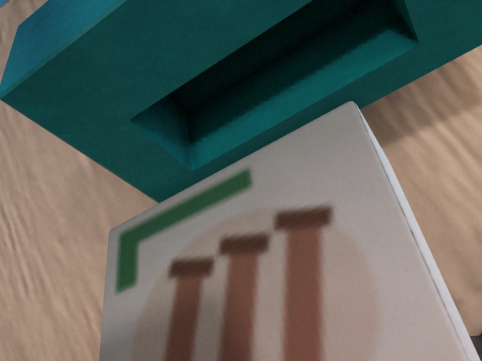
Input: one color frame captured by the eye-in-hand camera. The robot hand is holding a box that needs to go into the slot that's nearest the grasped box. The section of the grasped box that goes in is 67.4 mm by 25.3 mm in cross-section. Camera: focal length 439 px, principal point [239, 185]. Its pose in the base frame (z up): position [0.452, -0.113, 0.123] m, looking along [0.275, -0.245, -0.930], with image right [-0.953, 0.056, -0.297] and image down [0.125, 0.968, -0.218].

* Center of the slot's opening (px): [270, 83]
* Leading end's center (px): [244, 196]
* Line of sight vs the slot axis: 40 degrees
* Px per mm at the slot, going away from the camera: 3.2
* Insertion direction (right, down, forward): [-0.14, -0.77, 0.62]
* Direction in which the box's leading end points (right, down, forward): [-0.14, -0.77, 0.62]
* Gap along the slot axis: 19.6 mm
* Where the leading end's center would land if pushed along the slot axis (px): [233, 139]

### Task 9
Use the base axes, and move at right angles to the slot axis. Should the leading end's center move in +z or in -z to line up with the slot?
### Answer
+z

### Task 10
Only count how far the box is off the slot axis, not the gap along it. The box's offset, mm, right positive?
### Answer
-12.5 mm

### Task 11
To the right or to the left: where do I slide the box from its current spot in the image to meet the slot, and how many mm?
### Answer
To the right, 12.5 mm

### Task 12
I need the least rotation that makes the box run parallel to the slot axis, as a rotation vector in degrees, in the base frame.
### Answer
[0, 0, 0]

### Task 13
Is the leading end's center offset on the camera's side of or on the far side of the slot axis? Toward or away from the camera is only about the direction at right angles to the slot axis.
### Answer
Far side

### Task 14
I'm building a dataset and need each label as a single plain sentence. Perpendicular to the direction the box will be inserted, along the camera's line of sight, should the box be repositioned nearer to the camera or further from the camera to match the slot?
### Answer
It should be repositioned nearer to the camera.

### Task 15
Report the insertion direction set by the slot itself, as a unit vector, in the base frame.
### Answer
[0.21, -0.91, -0.36]

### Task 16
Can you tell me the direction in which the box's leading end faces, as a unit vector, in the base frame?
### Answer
[0.20, -0.91, -0.37]
